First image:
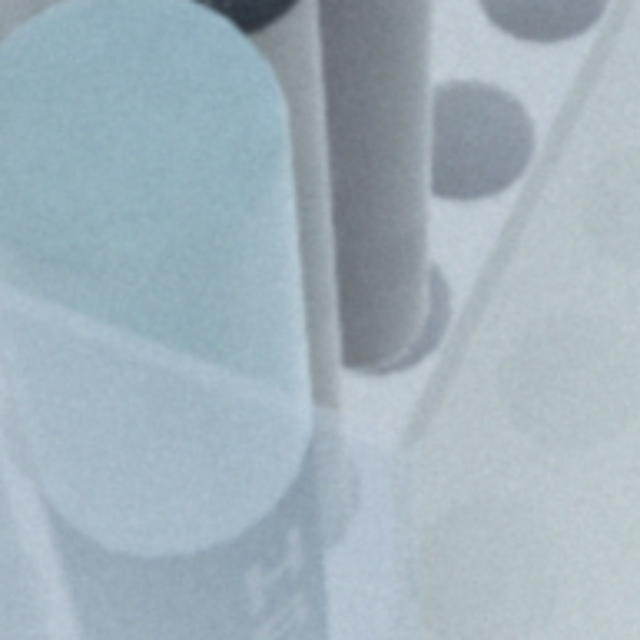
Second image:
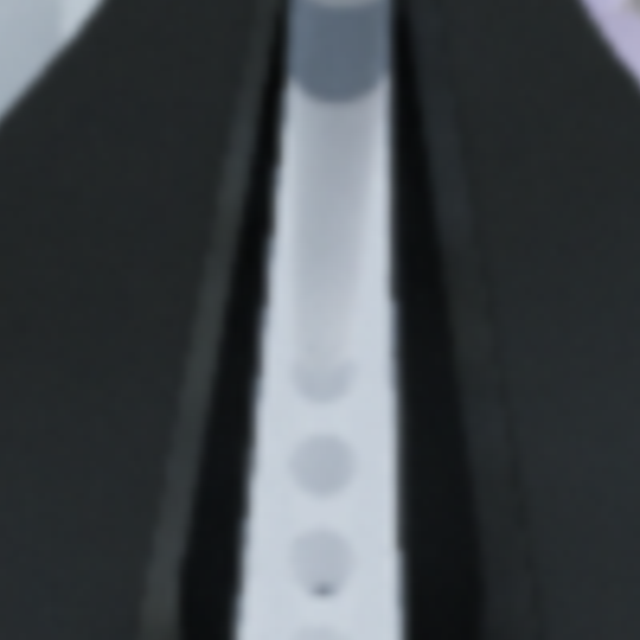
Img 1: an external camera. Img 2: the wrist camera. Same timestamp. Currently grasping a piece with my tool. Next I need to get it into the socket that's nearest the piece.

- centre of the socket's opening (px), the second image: (322, 371)
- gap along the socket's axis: 3.3 mm
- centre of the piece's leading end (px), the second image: (321, 344)

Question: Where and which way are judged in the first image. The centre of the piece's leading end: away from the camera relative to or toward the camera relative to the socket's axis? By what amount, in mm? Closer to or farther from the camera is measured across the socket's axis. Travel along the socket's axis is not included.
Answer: 2.6 mm toward

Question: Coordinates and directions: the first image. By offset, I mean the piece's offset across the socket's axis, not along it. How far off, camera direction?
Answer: 2.6 mm too close to the camera.
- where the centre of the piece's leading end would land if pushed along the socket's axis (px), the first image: (360, 345)
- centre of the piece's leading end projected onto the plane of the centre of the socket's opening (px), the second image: (322, 352)
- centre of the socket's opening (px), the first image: (378, 307)

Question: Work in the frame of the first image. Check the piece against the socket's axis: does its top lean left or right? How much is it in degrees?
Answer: 1 degree right
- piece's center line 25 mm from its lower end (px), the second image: (324, 296)
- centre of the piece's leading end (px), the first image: (359, 321)

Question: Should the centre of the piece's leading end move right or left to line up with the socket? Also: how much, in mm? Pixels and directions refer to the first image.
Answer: 1.2 mm right
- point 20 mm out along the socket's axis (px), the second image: (320, 321)
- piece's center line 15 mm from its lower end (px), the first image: (357, 178)

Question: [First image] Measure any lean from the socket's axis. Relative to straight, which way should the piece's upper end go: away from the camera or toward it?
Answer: Its upper end should go toward the camera.

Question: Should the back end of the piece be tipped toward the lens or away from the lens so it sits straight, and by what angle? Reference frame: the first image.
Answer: Toward the lens, 6°
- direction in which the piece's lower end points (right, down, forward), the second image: [-0.05, 0.26, 0.97]
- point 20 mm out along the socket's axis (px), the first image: (372, 146)

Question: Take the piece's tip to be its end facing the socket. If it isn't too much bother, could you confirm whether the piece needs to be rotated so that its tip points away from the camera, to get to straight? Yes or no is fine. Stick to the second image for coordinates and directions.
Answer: No

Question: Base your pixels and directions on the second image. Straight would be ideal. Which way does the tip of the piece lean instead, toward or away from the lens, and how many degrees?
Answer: Away from the lens, 6°
